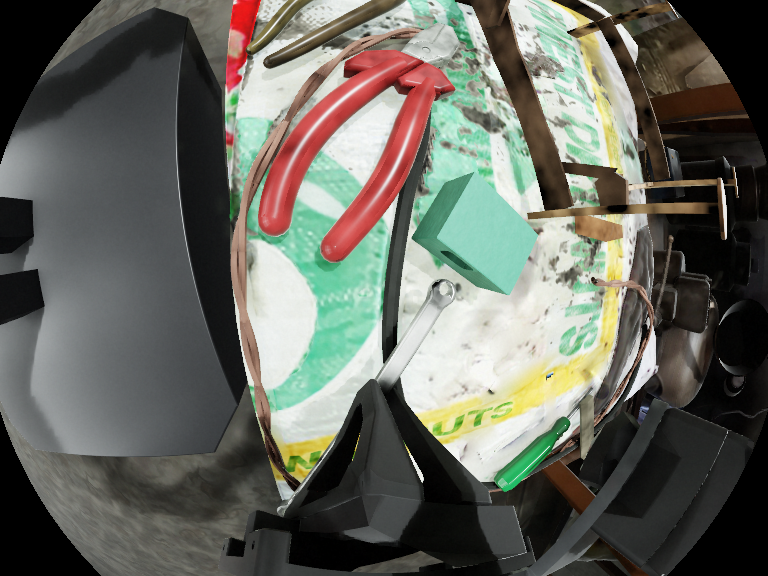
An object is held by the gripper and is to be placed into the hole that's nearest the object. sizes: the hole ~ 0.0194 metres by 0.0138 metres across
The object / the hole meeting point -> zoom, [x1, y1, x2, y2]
[370, 200, 550, 380]
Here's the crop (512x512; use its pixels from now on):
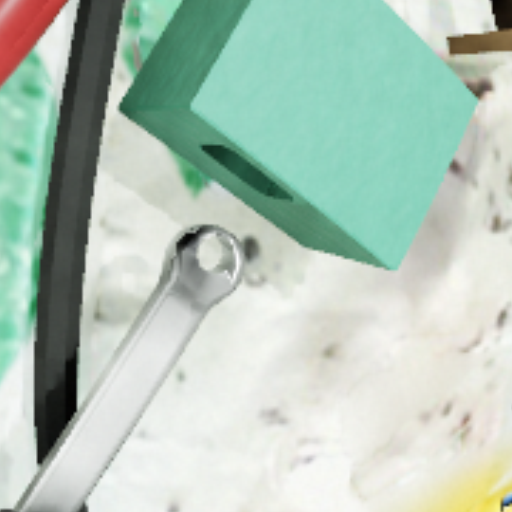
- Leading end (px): x=224, y=229
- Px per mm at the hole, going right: 5.2
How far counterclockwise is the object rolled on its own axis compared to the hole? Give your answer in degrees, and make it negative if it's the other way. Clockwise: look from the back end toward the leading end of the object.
14.6
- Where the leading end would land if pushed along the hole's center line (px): x=259, y=169
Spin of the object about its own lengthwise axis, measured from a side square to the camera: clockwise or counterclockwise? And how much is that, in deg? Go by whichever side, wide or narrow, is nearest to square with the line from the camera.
14.8° clockwise
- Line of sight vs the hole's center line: 76.5°
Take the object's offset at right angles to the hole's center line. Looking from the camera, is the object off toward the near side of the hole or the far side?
Near side
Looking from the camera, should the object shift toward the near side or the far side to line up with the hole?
Far side
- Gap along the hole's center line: 12.9 mm
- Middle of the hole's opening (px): x=246, y=172
